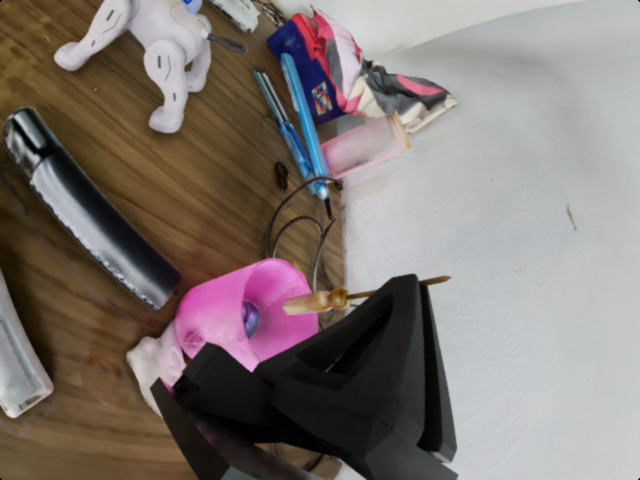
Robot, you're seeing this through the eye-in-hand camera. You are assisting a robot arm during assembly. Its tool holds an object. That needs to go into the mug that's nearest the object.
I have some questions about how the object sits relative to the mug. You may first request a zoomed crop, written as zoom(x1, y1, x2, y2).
zoom(170, 190, 390, 410)
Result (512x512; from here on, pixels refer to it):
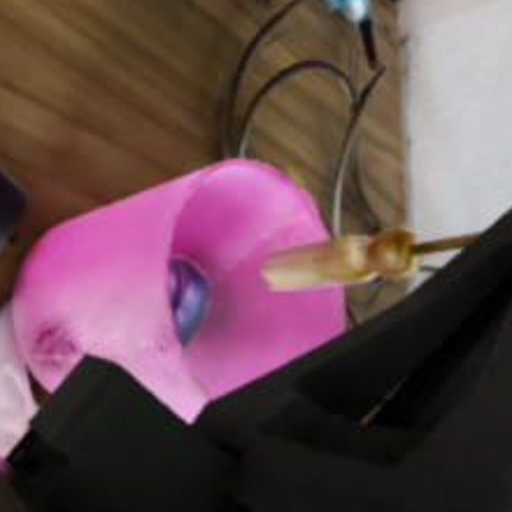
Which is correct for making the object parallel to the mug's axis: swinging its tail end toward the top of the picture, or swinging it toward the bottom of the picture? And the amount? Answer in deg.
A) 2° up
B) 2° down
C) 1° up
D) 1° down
A
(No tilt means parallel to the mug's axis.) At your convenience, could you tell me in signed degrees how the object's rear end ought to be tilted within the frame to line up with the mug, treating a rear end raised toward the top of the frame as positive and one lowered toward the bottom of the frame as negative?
+2°
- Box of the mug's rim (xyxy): [169, 164, 341, 421]
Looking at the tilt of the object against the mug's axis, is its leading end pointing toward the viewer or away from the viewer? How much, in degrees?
Away, 15°
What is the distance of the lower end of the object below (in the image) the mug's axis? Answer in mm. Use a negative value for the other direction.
-6
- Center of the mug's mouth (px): (267, 291)
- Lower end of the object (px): (272, 271)
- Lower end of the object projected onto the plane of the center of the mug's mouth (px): (265, 272)
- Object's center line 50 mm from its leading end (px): (393, 253)
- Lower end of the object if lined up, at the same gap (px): (275, 290)
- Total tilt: 15°
